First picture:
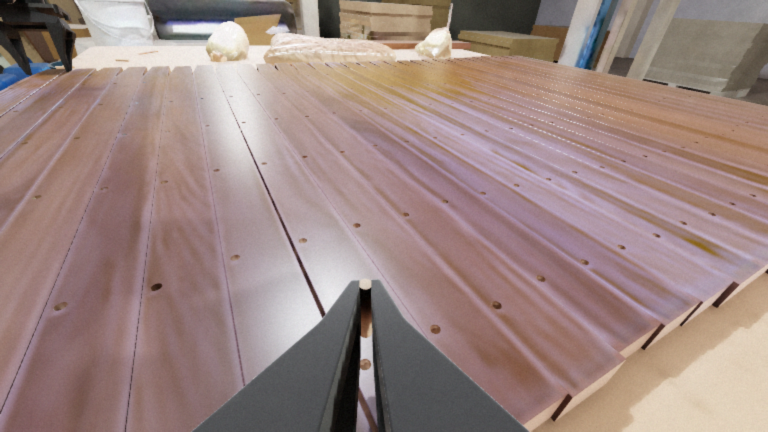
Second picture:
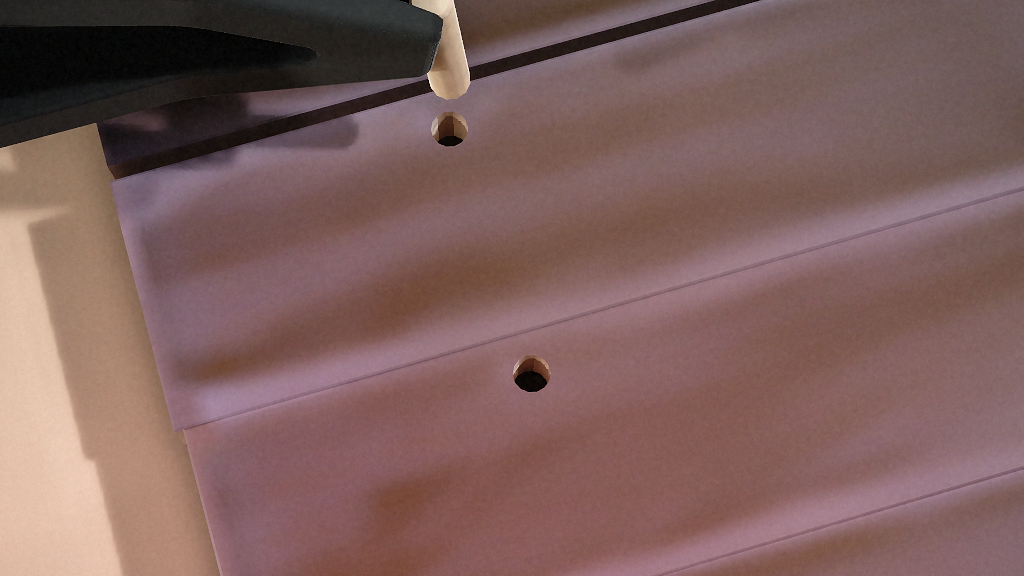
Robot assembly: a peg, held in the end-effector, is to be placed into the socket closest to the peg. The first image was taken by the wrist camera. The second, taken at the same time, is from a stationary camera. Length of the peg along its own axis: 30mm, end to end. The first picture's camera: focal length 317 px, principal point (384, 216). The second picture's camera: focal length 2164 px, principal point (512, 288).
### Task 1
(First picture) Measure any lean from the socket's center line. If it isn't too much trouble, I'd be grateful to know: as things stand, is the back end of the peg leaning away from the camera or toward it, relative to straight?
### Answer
Toward
